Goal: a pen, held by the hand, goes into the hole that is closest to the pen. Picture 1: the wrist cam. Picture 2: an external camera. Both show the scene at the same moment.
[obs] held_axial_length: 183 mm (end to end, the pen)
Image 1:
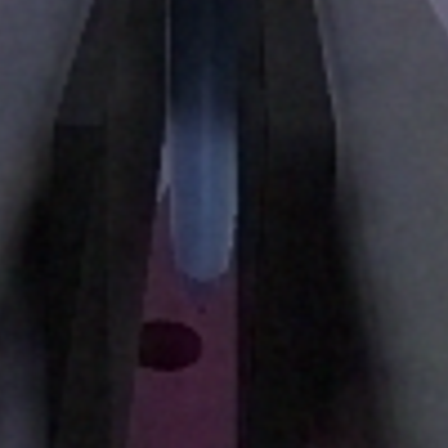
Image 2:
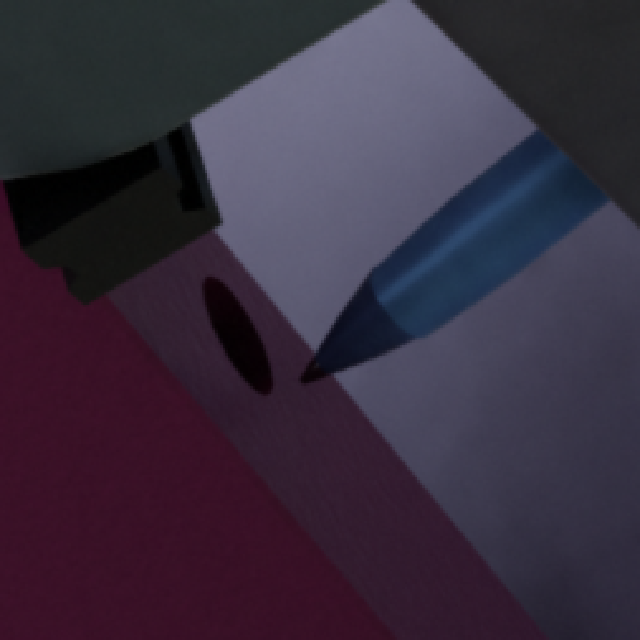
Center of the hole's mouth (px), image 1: (163, 344)
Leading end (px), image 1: (200, 313)
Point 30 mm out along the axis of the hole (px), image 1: (180, 110)
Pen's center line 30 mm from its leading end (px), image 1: (200, 111)
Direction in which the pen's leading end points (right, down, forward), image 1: [0.00, 0.79, 0.61]
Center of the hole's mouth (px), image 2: (238, 335)
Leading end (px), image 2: (302, 381)
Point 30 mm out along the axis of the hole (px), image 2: (622, 129)
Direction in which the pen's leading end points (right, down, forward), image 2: [-0.76, 0.61, 0.22]
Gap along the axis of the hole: 0.3 cm
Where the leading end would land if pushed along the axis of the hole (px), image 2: (269, 399)
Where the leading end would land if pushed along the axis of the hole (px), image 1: (199, 331)
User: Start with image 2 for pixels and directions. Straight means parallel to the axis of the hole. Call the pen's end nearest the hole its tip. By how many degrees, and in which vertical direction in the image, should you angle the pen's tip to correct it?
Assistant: 10° up
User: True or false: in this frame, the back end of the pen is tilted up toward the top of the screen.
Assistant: True
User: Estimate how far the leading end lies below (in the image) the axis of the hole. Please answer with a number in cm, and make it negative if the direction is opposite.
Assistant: 0.5
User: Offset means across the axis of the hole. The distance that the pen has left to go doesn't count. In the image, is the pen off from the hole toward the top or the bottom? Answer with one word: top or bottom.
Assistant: bottom
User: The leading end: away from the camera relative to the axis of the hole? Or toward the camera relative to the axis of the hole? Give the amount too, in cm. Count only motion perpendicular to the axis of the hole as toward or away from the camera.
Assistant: 0.0 cm
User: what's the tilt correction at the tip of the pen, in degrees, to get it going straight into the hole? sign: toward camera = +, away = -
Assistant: +7°
